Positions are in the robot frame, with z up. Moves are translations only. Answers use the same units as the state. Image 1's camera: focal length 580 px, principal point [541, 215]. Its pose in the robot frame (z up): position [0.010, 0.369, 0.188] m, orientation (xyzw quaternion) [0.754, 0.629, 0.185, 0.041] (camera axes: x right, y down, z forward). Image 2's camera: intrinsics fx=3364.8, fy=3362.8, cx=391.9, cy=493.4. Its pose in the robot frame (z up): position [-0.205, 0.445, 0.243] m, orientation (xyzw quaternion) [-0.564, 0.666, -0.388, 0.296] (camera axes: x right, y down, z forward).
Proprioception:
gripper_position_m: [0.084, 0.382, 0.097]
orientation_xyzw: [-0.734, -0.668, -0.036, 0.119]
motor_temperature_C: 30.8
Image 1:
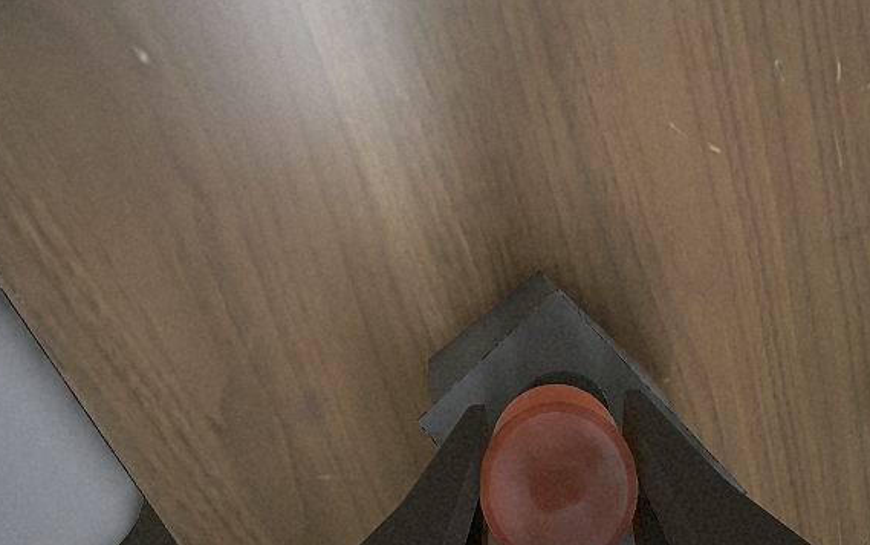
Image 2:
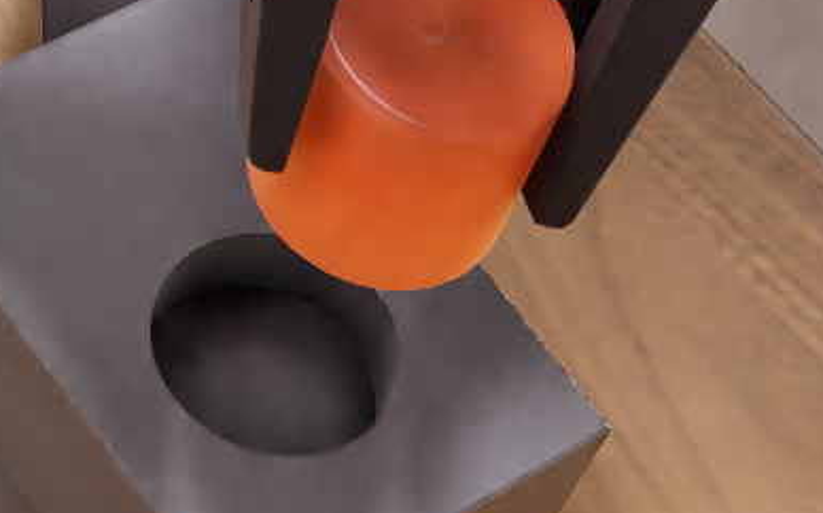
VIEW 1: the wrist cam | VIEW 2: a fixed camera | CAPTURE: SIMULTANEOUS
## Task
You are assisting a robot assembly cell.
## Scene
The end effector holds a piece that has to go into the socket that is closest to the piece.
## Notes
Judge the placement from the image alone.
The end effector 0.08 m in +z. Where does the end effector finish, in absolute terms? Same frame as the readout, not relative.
[0.084, 0.382, 0.177]
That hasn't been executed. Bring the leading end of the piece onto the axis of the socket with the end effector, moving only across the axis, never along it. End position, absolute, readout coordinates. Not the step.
[0.084, 0.385, 0.098]
